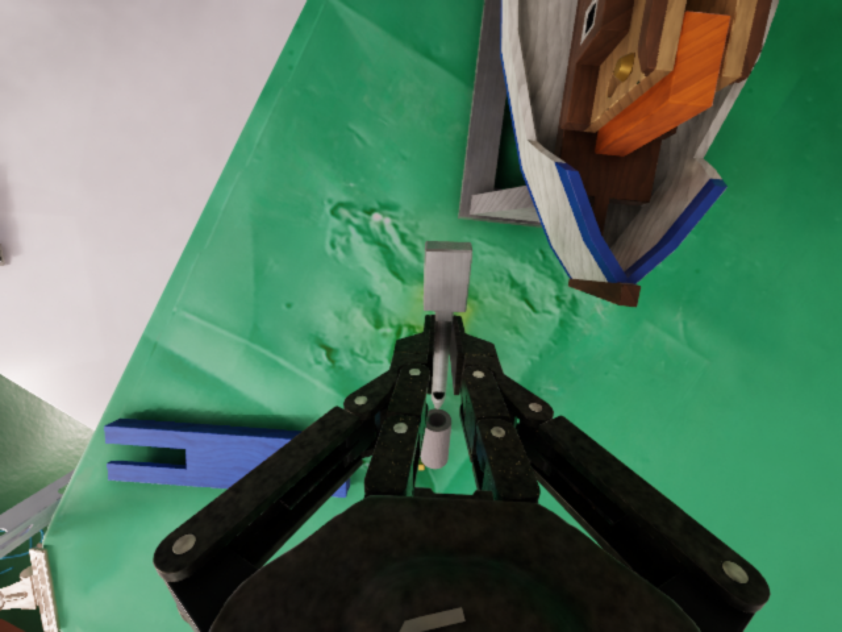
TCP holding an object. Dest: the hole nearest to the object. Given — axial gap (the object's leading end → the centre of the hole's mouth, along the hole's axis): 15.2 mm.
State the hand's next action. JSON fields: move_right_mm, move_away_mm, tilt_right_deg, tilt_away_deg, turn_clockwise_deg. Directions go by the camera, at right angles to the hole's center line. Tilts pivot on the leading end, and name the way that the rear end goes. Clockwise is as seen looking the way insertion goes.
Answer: {"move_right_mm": 0.0, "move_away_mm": 4.1, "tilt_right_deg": 0, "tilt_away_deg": 4, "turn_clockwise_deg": 0}
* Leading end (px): [437, 407]
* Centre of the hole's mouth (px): [436, 419]
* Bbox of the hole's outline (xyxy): [428, 413, 444, 426]
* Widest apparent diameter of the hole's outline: 16 px
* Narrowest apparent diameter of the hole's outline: 12 px
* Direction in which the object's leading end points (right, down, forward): [-0.02, 0.81, 0.59]
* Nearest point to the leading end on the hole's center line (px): [438, 401]
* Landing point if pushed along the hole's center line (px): [436, 425]
